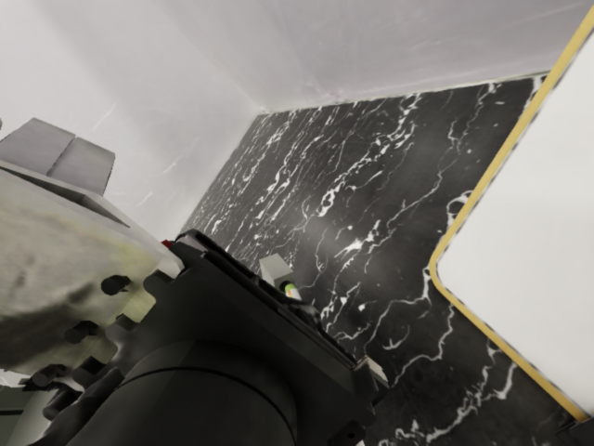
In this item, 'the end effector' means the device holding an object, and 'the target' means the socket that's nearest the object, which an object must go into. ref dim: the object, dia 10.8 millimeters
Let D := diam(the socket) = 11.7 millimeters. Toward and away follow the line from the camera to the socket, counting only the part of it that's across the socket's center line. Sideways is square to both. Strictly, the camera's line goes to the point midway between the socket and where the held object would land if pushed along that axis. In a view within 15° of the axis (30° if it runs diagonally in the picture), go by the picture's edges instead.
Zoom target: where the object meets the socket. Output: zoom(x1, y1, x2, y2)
zoom(260, 250, 360, 350)
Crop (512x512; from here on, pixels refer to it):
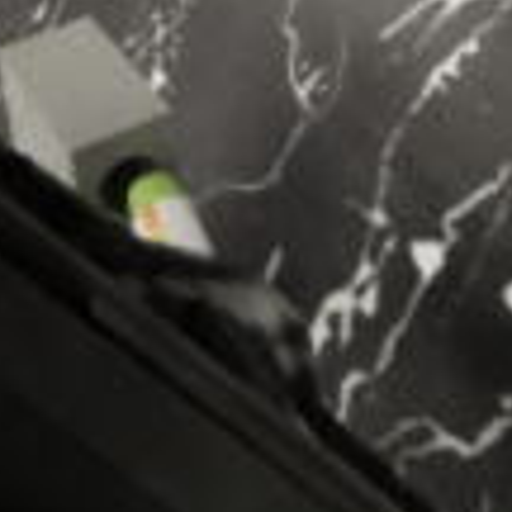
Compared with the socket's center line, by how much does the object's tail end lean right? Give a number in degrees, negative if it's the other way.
-11
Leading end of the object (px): (151, 191)
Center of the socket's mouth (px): (129, 184)
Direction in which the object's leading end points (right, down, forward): [-0.31, -0.44, 0.84]
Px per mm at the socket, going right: 5.8
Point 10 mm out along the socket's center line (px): (155, 218)
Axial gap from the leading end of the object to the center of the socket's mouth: 3 mm
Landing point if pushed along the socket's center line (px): (143, 180)
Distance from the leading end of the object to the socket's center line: 3 mm
